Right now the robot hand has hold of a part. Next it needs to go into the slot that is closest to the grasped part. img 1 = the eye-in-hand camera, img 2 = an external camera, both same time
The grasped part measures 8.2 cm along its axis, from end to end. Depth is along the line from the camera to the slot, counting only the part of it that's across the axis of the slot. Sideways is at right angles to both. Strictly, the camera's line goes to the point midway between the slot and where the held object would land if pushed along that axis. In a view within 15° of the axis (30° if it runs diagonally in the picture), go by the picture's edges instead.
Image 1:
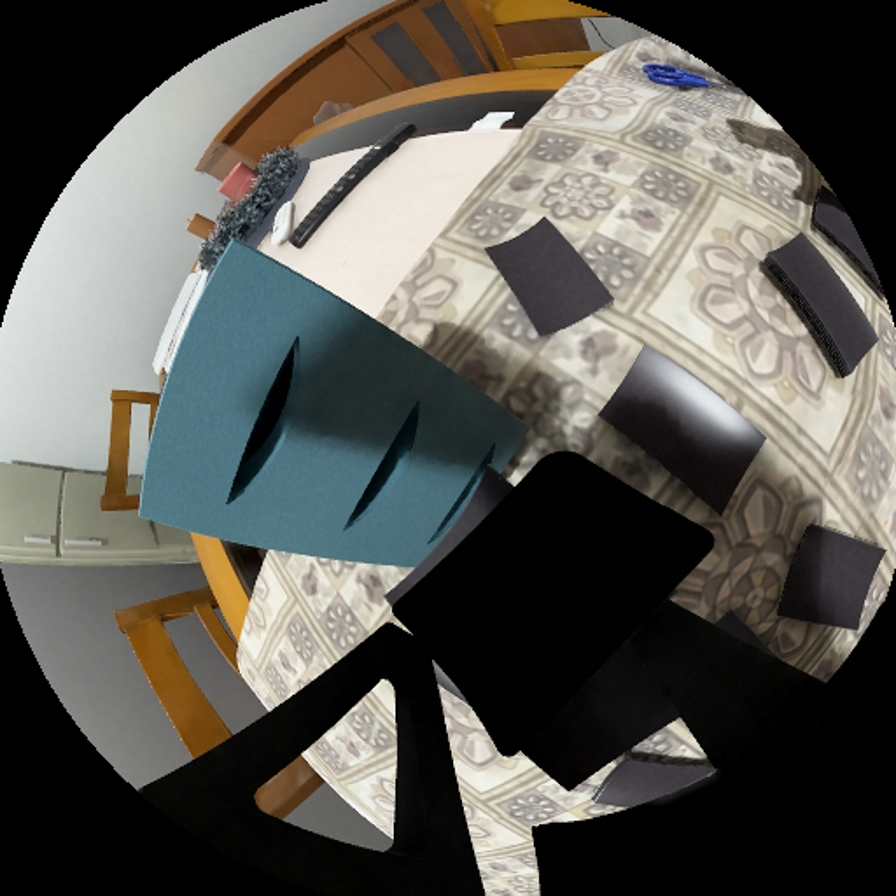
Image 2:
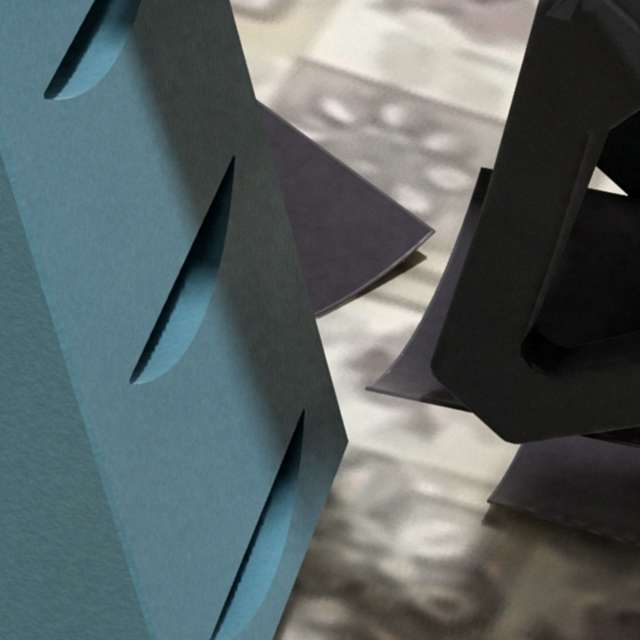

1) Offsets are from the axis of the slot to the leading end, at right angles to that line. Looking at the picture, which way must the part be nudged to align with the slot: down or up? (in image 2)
Up
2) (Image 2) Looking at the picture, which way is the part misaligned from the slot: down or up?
Down
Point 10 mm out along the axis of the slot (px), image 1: [400, 490]
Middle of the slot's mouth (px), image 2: [192, 293]
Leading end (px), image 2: [424, 295]
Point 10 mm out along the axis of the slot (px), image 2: [264, 289]
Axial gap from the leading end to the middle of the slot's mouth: 31.6 mm
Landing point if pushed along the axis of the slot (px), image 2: [193, 308]
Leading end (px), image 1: [437, 538]
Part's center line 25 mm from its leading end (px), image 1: [499, 607]
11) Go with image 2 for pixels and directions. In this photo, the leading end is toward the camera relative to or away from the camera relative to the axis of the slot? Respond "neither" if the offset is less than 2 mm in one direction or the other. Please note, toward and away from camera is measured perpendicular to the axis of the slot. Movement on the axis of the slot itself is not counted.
neither
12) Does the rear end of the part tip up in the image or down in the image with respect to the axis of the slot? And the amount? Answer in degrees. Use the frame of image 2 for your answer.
15° down
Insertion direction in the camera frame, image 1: [-0.53, -0.46, 0.72]
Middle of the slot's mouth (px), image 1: [387, 473]
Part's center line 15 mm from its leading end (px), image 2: [537, 318]
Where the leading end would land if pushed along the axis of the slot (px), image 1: [390, 477]
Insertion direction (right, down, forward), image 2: [-0.94, 0.06, 0.35]
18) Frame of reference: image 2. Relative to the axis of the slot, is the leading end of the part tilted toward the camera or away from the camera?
Toward
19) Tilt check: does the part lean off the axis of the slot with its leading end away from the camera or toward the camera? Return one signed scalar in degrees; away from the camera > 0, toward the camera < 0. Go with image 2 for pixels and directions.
-4
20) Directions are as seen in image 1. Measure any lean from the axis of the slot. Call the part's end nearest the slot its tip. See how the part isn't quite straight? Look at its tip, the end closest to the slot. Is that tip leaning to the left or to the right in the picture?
Left
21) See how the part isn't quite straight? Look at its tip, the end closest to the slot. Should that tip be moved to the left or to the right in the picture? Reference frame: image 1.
Right
